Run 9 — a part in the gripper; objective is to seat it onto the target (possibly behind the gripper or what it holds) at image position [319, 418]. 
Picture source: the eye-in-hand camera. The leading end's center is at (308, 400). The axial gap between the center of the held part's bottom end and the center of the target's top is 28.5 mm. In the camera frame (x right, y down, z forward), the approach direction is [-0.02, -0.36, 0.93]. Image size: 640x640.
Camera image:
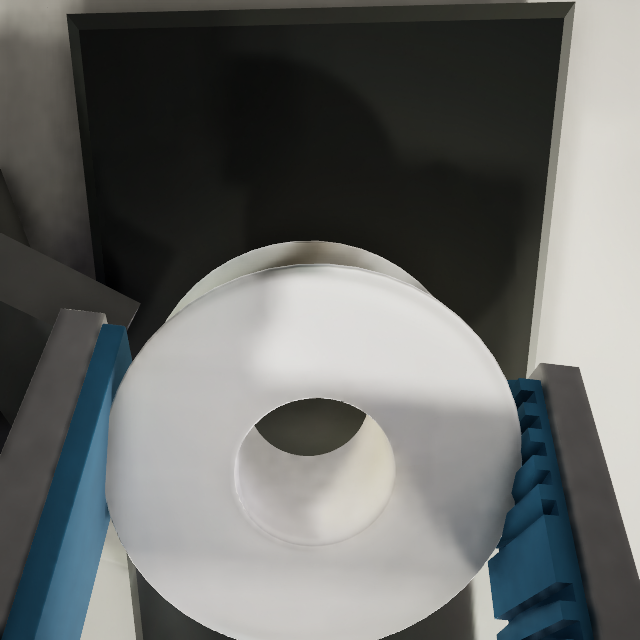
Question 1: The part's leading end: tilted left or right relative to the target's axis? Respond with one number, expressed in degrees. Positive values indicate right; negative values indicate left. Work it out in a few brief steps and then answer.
Leading end at (308, 400)
20 mm back along its center line: (313, 448)
If it were straight, that would be at (309, 464)
The difference has a component of 4.6 px right
At about 6.65 px/mm, that's 4.6 / 6.65 = 0.7 mm
Its back end leans asin(0.7 / 20) = 2° that way, so its leading end points left
So: -2
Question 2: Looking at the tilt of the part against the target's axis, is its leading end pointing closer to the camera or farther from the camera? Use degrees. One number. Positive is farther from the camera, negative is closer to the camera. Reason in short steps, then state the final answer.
Leading end at (308, 400)
20 mm back along its center line: (313, 448)
If it were straight, that would be at (309, 464)
The difference has a component of 14.9 px closer to the camera
At about 5.66 px/mm, that's 14.9 / 5.66 = 2.6 mm
Its back end leans asin(2.6 / 20) = 7° that way, so its leading end points farther from the camera
So: 7
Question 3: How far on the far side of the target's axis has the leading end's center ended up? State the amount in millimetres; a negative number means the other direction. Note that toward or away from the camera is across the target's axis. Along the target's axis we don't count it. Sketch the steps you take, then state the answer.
Leading end at (308, 400), target at (319, 418)
Gap along the axis ≈ 28.5 mm
Pushed straight on, it lands at (308, 338)
Its miss has a component of 80.0 px closer to the camera
Scale that way ≈ 3.9 px/mm
Offset = 80.0 / 3.9 = 20.5 mm
So: -20.5
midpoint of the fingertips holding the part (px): (318, 384)
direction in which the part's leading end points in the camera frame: [-0.05, -0.24, 0.97]
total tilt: 8°
